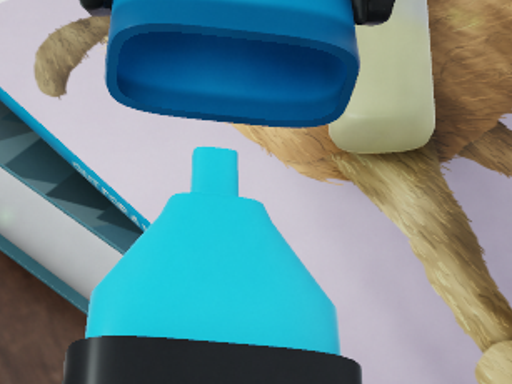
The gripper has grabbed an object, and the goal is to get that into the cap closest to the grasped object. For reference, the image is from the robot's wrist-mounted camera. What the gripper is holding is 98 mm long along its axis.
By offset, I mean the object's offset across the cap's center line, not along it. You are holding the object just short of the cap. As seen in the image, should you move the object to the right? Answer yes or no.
Yes
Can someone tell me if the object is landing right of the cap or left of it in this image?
It's landing left of it.
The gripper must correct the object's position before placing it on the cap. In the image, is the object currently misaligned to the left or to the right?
To the left
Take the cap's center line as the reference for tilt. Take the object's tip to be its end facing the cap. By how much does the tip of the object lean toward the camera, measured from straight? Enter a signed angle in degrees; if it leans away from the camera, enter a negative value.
8°
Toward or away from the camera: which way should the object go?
Toward the camera
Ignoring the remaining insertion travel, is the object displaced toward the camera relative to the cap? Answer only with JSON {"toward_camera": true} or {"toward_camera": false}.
{"toward_camera": false}
